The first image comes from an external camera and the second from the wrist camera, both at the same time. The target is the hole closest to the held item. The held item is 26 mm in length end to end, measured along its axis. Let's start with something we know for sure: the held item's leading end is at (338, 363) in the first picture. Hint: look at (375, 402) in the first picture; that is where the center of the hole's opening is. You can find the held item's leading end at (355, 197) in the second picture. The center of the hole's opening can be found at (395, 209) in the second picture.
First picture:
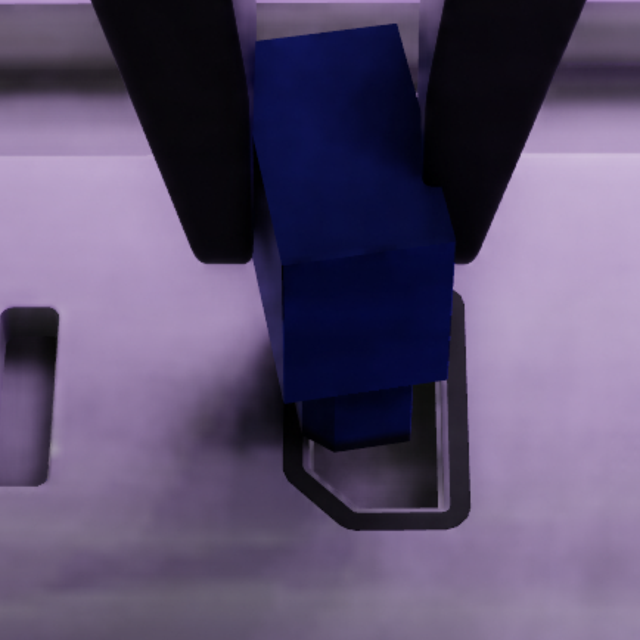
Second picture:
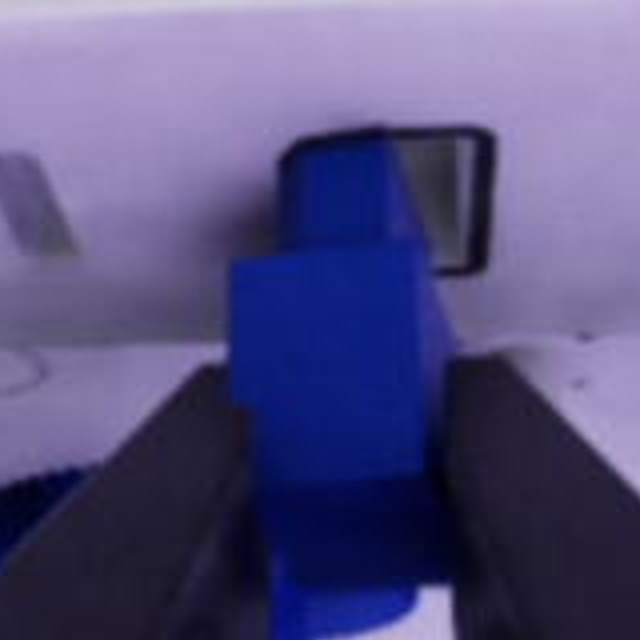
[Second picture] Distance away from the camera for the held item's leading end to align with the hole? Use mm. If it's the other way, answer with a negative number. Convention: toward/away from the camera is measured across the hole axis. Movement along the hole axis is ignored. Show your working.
The second picture: leading end at (355, 197), hole at (395, 209)
The first picture: leading end at (338, 363), hole at (375, 402)
Let g be the gap along the axis, d the offset away from the second picture's camera, and s the offset to the right in the second picture
s ≈ -2.9 mm
In the second picture it looks -0.9 mm out along the axis: 0.88 g + 0.48 d + 0.01 s = -0.9
In the first picture it looks 3.1 mm out along the axis: 0.55 g - 0.83 d - 0.02 s = 3.1
Solving: g = 0.7 mm, d = -3.2 mm
So: 3.2
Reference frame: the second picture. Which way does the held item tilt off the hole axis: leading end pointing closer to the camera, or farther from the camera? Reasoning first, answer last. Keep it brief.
If it were straight, the held item would be seen about 61° from end-on
It's seen about 58° from end-on
Its back end leans 61 - 58 = 3° closer to the camera, so its leading end points farther from the camera
So: farther
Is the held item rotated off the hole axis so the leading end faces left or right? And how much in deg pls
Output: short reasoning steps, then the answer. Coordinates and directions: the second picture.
Leading end at (355, 197)
20 mm back along its center line: (360, 455)
If it were straight, that would be at (355, 460)
The difference has a component of 4.5 px right
At about 15.04 px/mm, that's 4.5 / 15.04 = 0.3 mm
Its back end leans asin(0.3 / 20) = 1° that way, so its leading end points left
So: left, 1°
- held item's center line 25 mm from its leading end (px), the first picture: (341, 149)
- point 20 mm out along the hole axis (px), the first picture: (375, 247)
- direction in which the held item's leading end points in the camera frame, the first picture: [-0.03, 0.62, 0.78]
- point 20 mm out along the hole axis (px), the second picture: (398, 465)
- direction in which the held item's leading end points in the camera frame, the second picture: [0.00, -0.90, 0.43]
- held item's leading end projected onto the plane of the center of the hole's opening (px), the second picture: (355, 188)
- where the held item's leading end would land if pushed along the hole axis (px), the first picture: (339, 368)
